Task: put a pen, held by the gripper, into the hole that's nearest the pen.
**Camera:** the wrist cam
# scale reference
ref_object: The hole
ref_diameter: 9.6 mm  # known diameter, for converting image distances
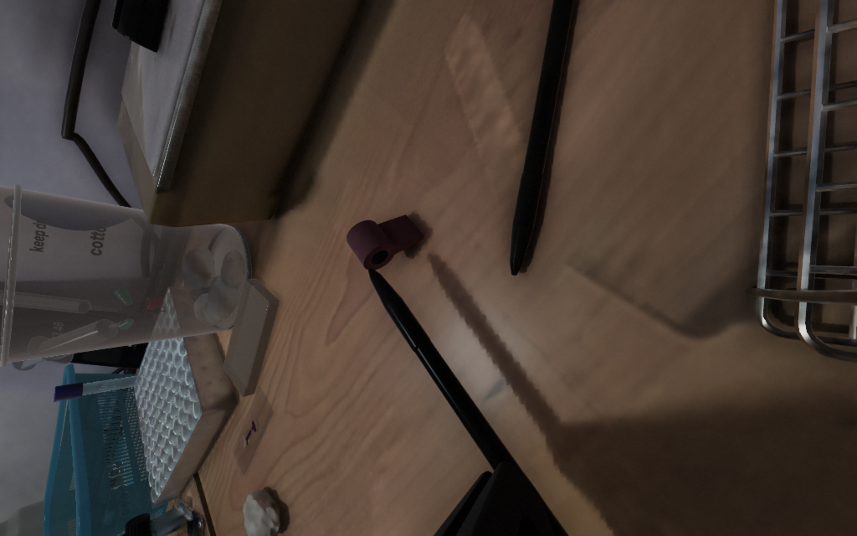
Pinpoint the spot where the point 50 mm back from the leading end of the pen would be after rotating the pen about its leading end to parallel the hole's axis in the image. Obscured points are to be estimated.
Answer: (434, 361)
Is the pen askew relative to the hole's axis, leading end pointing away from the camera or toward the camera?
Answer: toward
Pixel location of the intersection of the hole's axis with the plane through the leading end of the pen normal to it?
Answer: (385, 264)
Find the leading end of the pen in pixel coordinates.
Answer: (369, 269)
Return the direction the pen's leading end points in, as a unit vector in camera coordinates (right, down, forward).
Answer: [-0.58, -0.73, 0.37]
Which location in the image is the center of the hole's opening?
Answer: (379, 257)
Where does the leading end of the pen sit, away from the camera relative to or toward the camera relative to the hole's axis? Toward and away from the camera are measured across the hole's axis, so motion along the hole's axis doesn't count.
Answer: toward
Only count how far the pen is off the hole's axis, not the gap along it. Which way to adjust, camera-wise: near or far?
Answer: Far.
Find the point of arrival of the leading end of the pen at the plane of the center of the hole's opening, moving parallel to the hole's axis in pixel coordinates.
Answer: (364, 261)
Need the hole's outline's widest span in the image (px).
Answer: 21 px
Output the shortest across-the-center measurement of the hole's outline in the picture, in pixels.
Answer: 11 px
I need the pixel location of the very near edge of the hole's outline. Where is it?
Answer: (376, 252)
